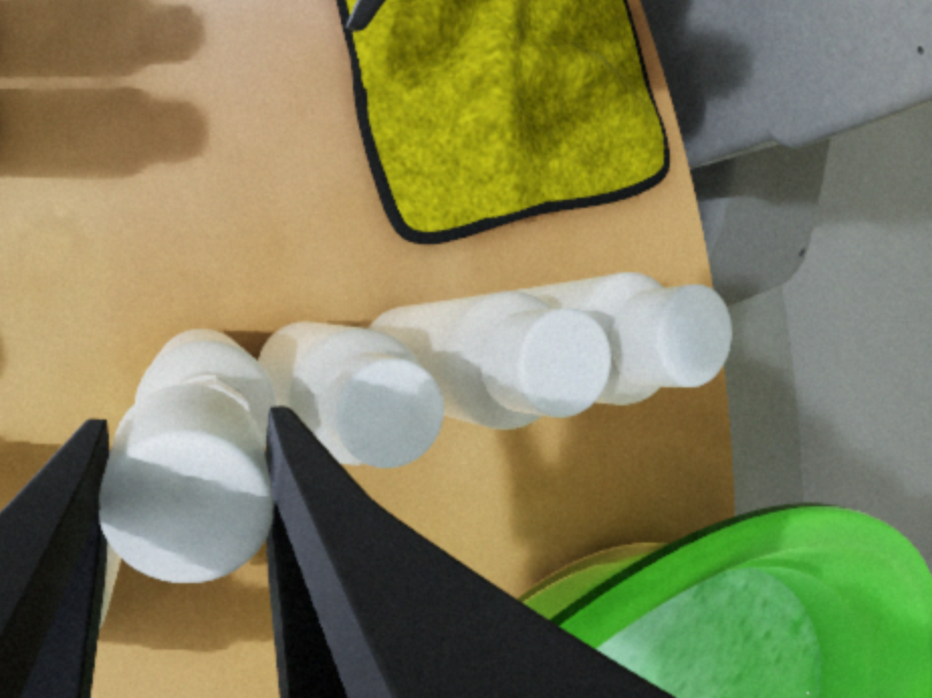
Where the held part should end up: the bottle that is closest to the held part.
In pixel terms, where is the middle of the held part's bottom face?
(188, 453)
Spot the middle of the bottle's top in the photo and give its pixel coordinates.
(208, 429)
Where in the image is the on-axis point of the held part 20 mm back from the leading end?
(185, 505)
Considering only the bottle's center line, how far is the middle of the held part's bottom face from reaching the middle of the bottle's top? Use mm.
Can't tell exactly when looking along the axis: probably 32 to 50 mm. A side view would help.
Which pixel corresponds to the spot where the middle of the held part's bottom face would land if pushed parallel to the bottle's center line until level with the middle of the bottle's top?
(189, 421)
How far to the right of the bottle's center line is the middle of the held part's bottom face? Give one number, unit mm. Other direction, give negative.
-4.2
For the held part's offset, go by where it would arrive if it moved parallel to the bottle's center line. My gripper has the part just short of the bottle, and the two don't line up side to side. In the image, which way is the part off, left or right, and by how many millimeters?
Left, 4.2 mm
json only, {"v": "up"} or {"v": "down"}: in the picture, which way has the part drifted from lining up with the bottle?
{"v": "up"}
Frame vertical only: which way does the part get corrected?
Toward the bottom
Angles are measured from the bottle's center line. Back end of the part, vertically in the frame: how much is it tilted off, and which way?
11°, down
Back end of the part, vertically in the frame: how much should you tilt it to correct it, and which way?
11°, up
